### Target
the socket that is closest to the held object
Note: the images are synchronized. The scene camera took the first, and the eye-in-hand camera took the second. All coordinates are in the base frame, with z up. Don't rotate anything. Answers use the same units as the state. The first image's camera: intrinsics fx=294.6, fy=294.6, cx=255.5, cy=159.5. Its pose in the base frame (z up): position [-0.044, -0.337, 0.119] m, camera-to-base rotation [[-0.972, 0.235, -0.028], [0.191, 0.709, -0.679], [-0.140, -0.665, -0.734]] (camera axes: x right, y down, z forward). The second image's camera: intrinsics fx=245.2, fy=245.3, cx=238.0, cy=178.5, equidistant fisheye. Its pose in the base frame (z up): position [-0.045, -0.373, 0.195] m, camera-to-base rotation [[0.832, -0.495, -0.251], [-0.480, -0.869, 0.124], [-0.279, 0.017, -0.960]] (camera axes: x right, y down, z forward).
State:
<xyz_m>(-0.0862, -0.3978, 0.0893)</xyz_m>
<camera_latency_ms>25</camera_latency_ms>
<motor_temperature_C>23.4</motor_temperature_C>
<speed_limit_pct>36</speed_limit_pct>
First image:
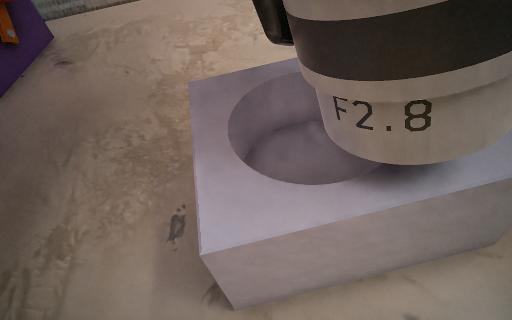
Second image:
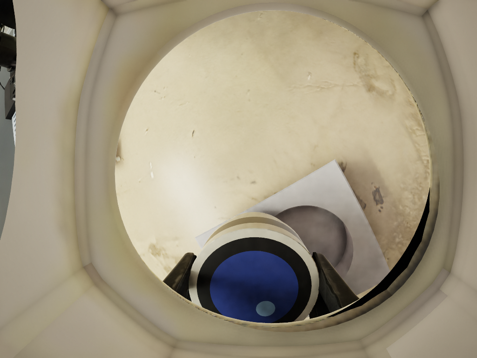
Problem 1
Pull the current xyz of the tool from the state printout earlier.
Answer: (-0.0862, -0.3978, 0.0893)
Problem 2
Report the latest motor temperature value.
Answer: 23.4 C
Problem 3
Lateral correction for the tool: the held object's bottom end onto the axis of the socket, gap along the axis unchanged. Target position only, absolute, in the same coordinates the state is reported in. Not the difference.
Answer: (-0.0621, -0.4145, 0.0893)
